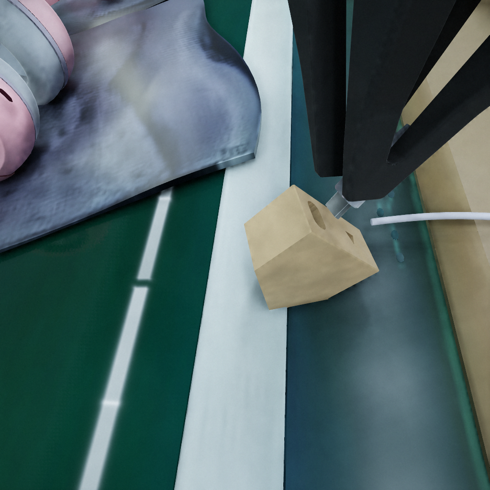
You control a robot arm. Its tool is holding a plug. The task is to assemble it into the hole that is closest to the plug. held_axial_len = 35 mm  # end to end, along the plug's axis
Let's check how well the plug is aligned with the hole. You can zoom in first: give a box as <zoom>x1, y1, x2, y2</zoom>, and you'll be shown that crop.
<zoom>280, 160, 380, 260</zoom>
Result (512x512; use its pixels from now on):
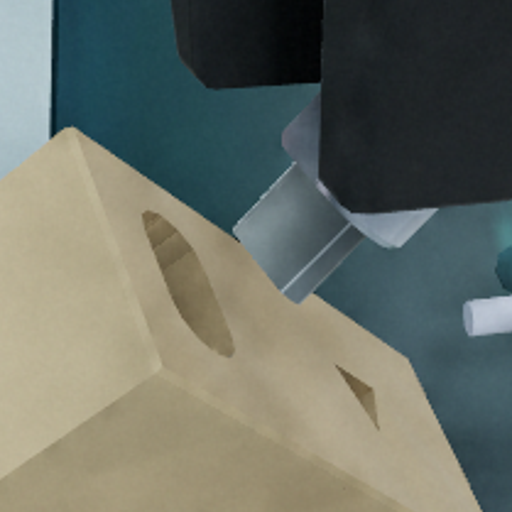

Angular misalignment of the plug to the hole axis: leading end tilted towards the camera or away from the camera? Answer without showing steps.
Towards

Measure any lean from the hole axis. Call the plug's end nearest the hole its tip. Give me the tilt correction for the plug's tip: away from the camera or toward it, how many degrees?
Away from the camera, 4.0°

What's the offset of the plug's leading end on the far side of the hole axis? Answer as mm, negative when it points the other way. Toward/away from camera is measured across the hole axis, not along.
-2.3

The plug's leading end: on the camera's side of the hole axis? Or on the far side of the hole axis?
Camera's side

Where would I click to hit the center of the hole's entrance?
(188, 282)

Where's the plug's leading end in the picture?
(265, 266)

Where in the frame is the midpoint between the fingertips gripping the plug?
(348, 133)

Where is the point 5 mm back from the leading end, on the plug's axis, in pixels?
(318, 210)

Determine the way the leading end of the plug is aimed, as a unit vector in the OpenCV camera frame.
[-0.58, 0.69, 0.43]

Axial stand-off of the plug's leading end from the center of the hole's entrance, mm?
5.7 mm

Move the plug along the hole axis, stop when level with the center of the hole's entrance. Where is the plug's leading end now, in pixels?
(197, 313)
